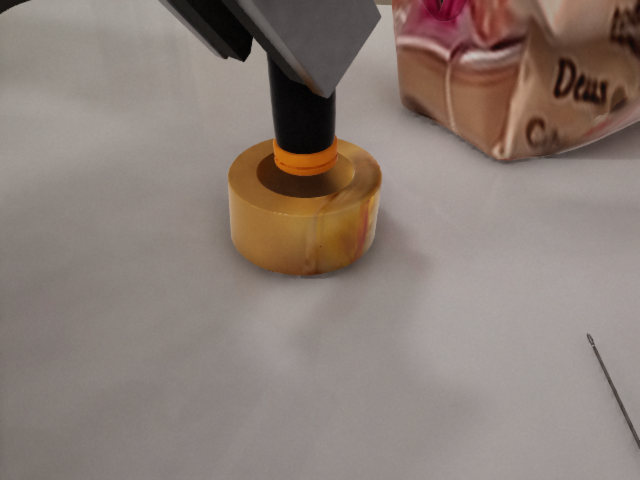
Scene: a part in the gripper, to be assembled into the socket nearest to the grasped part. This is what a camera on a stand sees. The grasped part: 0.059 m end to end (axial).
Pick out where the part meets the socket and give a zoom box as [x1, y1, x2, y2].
[200, 90, 370, 260]
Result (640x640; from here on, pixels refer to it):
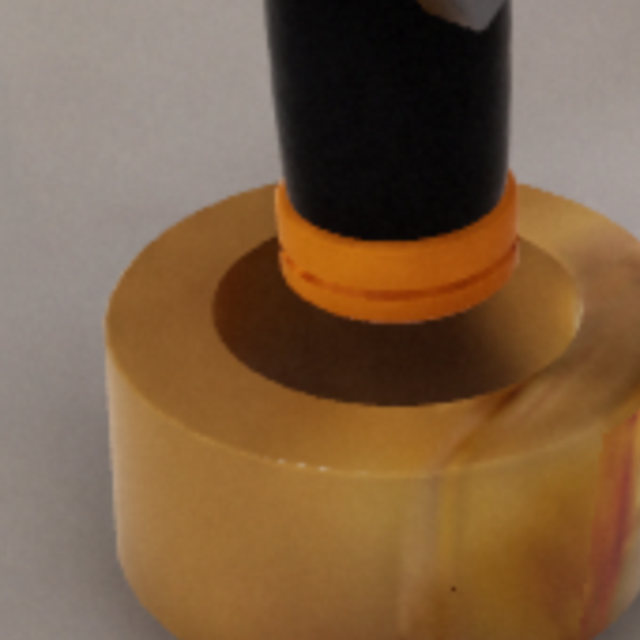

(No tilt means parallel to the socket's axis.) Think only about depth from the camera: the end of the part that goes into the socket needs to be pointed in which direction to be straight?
Toward the camera

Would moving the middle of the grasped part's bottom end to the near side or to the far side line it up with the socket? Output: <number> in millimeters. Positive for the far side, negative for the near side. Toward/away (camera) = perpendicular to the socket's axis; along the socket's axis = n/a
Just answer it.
0

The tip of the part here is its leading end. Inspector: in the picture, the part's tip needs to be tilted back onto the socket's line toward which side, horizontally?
Left

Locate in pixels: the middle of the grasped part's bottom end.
(400, 261)

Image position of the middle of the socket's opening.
(396, 303)

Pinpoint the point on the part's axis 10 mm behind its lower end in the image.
(394, 139)

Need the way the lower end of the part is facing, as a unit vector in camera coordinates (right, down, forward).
[0.02, 0.76, 0.64]

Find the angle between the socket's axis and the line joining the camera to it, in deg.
59°

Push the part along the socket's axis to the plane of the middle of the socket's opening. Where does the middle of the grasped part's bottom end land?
(398, 305)

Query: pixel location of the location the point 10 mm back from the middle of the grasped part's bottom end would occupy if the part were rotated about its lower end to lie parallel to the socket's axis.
(403, 137)
